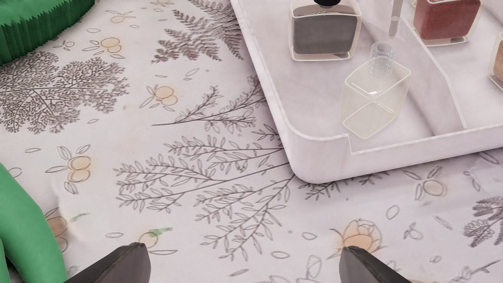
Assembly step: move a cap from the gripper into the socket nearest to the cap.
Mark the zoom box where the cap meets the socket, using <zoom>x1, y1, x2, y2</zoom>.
<zoom>340, 0, 440, 100</zoom>
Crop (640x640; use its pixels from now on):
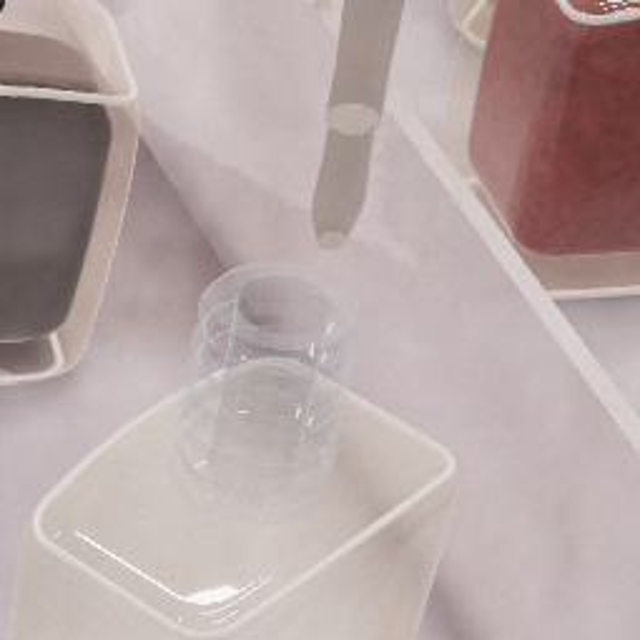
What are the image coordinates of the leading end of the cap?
(331, 240)
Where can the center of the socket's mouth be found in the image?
(283, 305)
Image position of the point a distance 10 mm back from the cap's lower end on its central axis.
(353, 119)
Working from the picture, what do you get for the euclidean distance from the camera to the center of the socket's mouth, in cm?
24.4 cm
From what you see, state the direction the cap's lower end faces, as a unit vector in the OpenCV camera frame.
[0.05, 0.67, 0.74]
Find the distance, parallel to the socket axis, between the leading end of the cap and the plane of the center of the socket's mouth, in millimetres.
3 mm
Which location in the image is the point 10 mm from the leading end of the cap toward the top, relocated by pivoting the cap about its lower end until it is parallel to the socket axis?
(357, 119)
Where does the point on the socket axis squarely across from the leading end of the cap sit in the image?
(290, 272)
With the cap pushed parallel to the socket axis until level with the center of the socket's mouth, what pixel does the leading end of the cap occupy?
(324, 273)
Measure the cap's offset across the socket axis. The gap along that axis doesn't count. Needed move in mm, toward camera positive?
4 mm
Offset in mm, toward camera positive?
-4 mm
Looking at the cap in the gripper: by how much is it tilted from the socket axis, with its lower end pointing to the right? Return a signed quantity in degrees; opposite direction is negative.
2
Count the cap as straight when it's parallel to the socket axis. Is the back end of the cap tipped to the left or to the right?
left
